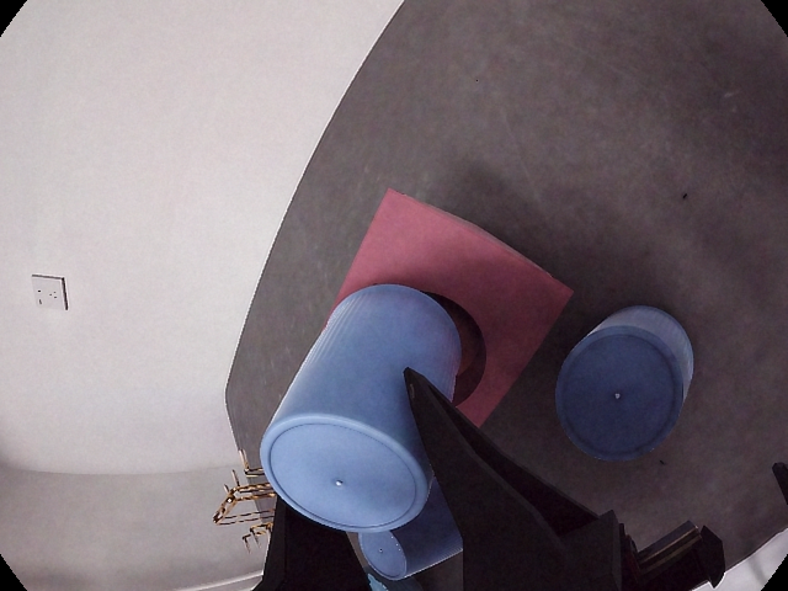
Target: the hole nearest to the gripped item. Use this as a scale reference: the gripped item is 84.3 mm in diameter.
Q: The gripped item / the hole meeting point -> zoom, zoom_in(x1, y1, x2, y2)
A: zoom_in(240, 170, 610, 540)
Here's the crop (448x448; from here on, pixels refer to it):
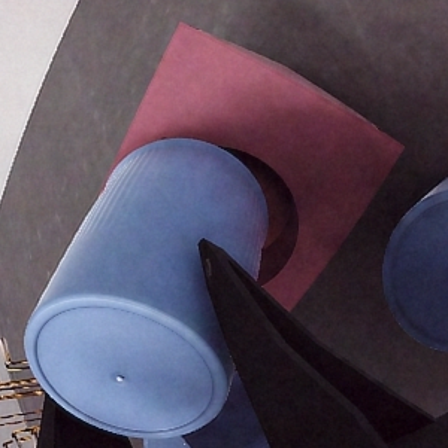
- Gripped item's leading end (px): [182, 220]
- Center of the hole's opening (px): [213, 228]
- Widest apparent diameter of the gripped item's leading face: 167 px
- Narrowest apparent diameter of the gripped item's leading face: 150 px
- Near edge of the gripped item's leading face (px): [206, 141]
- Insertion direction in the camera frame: [0.16, -0.25, 0.96]
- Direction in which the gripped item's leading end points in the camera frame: [0.15, -0.24, 0.96]
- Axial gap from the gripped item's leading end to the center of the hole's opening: 4 mm
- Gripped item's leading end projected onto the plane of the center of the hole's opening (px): [184, 216]
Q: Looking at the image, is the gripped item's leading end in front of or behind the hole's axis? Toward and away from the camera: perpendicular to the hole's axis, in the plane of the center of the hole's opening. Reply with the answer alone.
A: In front
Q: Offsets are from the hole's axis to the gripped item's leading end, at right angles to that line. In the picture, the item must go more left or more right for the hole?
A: More right
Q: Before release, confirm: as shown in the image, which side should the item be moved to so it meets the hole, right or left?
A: Right
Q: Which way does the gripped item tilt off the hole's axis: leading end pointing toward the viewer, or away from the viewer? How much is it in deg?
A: 1 deg away
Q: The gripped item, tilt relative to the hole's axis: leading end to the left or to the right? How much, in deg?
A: 1 deg left
